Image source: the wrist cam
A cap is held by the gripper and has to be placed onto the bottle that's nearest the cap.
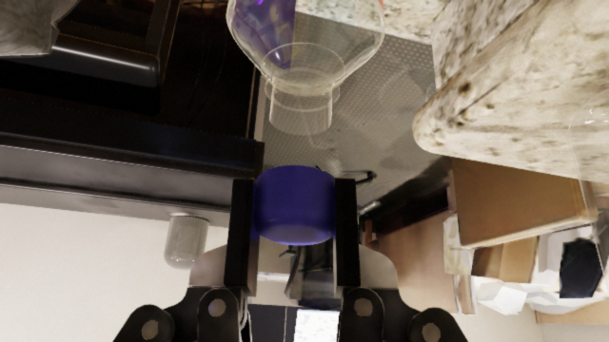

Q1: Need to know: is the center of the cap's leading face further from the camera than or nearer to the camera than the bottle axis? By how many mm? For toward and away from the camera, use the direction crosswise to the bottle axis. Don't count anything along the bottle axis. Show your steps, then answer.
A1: Leading end at (297, 184), bottle at (300, 121)
Gap along the axis ≈ 28.3 mm
Pushed straight on, it lands at (301, 119)
Its miss has a component of 2.3 px nearer to the camera
Scale that way ≈ 1.2 px/mm
Offset = 2.3 / 1.2 = 1.9 mm
So: Nearer, 1.9 mm

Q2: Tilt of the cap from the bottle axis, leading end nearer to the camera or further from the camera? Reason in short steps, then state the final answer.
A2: Leading end at (297, 184)
20 mm back along its center line: (294, 235)
If it were straight, that would be at (294, 236)
The difference has a component of 1.4 px nearer to the camera
At about 0.59 px/mm, that's 1.4 / 0.59 = 2.4 mm
Its rear end leans asin(2.4 / 20) = 7° that way, so its leading end points further from the camera
So: Further

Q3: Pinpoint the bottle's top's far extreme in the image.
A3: (299, 135)

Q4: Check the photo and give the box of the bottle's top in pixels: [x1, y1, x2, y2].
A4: [269, 105, 331, 135]

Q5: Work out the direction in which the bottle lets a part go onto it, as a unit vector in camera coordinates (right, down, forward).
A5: [0.05, -0.93, 0.37]

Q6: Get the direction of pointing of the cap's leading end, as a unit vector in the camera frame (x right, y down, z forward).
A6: [0.04, -0.88, 0.48]

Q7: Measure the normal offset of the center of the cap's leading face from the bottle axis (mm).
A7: 1.9 mm
